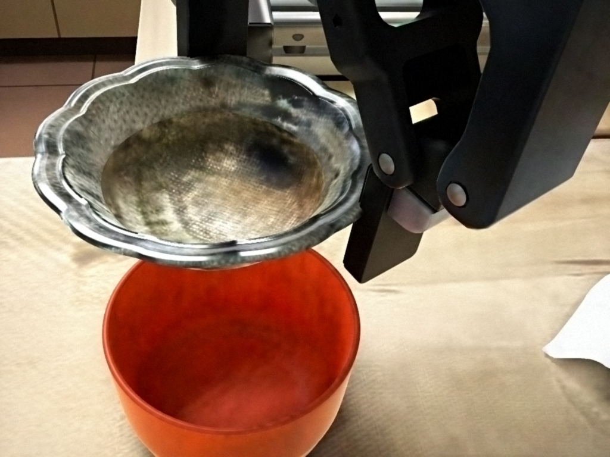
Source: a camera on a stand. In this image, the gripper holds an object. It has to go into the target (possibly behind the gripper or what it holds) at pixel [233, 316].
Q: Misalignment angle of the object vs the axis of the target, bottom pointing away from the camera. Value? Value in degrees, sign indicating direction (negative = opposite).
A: -1

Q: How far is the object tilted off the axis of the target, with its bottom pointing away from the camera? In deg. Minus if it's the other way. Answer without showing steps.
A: -1

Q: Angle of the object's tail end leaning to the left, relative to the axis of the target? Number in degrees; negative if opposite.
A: 0

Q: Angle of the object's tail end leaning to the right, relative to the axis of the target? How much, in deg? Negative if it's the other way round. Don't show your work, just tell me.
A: 0

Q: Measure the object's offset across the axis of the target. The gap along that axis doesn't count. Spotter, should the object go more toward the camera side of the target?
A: Yes

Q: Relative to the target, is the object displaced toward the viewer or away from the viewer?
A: Away from the viewer

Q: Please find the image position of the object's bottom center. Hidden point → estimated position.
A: (214, 219)

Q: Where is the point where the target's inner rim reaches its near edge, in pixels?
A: (237, 428)

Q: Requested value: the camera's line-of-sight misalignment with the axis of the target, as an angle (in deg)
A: 37°

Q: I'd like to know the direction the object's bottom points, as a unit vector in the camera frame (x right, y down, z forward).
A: [-0.07, 0.72, 0.69]

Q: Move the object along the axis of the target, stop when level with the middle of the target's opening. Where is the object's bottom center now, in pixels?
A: (216, 264)

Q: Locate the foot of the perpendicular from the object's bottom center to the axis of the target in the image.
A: (233, 271)
